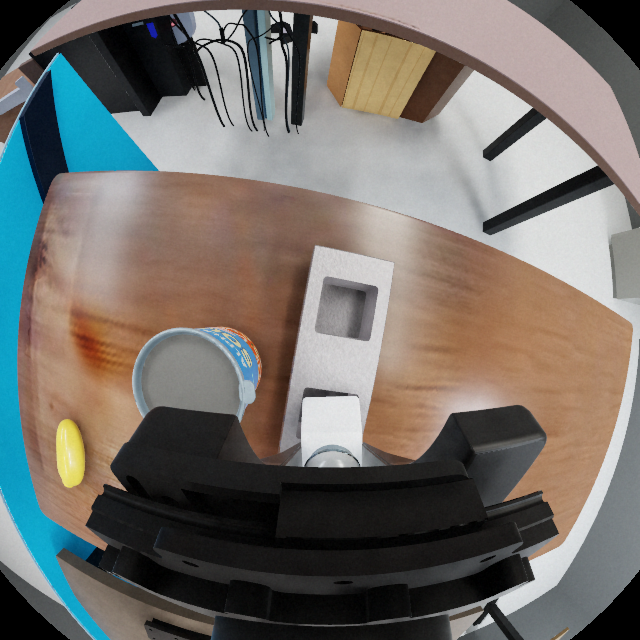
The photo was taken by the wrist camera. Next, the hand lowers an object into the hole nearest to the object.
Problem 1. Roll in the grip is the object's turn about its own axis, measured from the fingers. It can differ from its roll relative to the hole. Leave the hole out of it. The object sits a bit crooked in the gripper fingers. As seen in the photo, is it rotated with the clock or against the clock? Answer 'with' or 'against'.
against
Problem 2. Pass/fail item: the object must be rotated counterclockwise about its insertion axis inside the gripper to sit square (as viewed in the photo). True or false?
False
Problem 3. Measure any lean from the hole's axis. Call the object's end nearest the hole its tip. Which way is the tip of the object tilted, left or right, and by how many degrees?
Right, 7 degrees
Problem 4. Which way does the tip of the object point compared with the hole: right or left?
Right
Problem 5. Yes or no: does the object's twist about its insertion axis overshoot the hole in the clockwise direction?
No
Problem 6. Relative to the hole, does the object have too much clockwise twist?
No.
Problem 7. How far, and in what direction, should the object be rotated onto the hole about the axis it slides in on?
12 degrees clockwise
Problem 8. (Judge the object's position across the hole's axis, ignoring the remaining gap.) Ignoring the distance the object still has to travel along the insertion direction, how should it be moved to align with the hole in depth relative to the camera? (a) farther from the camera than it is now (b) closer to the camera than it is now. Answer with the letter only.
b
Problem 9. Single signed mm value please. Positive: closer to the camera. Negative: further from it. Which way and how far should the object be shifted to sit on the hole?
3
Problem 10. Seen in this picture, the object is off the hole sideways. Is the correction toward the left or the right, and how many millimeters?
Toward the left, 2 mm
